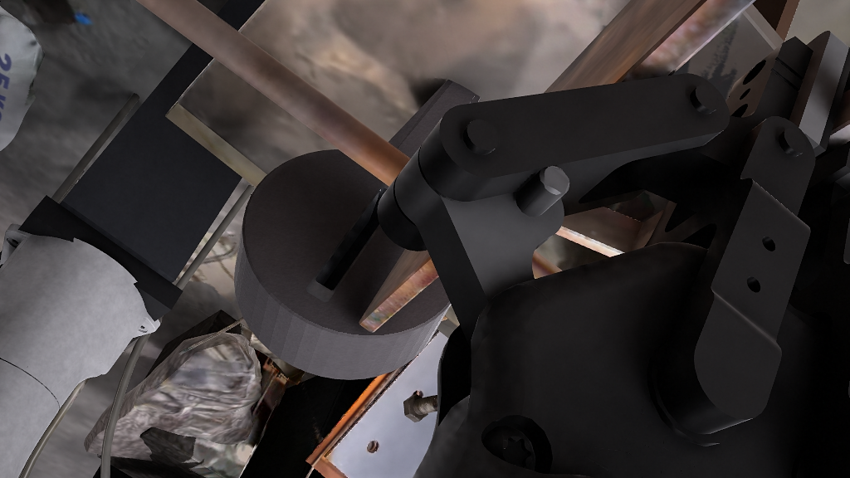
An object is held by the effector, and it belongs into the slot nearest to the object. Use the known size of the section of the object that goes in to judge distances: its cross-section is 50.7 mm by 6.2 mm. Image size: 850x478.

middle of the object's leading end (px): (399, 273)
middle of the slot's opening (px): (358, 236)
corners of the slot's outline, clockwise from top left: (382, 186), (398, 196), (332, 291), (314, 280)
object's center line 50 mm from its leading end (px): (457, 215)
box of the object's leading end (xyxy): [356, 217, 438, 335]
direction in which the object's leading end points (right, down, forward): [-0.37, 0.39, 0.84]
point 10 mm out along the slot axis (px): (364, 220)
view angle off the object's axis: 30 degrees
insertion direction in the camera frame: [-0.27, 0.56, 0.78]
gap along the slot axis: 5.7 mm
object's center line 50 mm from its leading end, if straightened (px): (439, 186)
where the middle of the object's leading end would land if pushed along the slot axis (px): (395, 282)

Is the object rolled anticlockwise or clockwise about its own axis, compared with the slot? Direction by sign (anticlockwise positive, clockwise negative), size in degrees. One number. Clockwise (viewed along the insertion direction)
0

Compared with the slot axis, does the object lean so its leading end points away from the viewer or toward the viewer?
away

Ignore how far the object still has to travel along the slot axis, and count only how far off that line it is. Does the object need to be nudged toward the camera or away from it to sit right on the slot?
Away from it
